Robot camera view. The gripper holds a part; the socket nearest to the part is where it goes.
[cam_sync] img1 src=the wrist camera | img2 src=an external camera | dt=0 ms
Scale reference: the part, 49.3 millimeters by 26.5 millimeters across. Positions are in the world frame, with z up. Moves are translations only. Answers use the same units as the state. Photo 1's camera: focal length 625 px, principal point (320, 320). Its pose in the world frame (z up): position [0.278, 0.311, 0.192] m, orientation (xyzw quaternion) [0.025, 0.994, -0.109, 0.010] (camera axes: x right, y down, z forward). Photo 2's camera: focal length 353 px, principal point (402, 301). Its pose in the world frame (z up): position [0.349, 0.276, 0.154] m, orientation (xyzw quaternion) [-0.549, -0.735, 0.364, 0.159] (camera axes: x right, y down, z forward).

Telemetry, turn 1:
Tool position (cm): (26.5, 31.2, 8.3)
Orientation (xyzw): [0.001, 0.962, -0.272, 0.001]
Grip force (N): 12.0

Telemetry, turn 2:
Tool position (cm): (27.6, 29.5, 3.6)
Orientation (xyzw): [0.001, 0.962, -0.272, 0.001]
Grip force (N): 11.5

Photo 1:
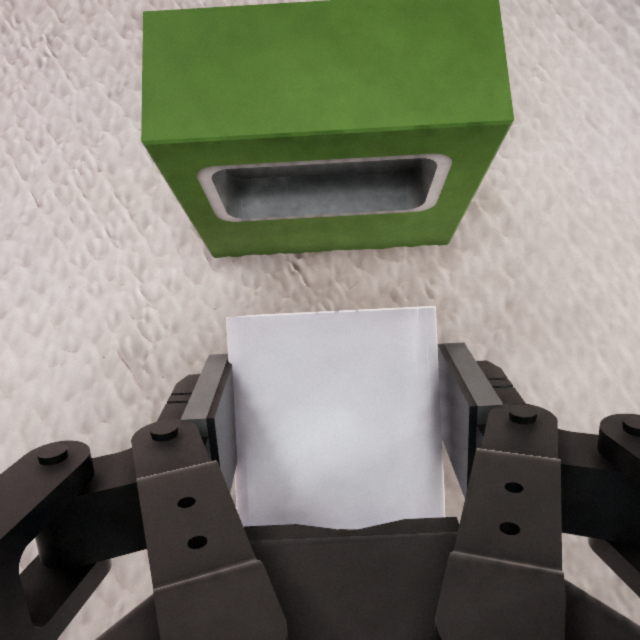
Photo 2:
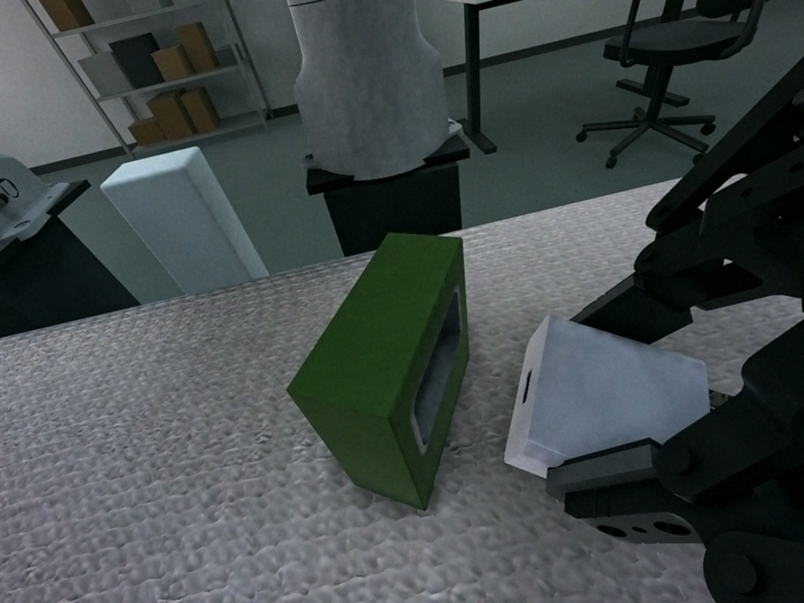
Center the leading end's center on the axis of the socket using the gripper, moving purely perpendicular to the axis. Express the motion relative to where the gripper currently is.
(0.1, 0.0, 0.4)
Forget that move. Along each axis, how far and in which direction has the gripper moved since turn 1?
(1.1, -1.7, -4.7)
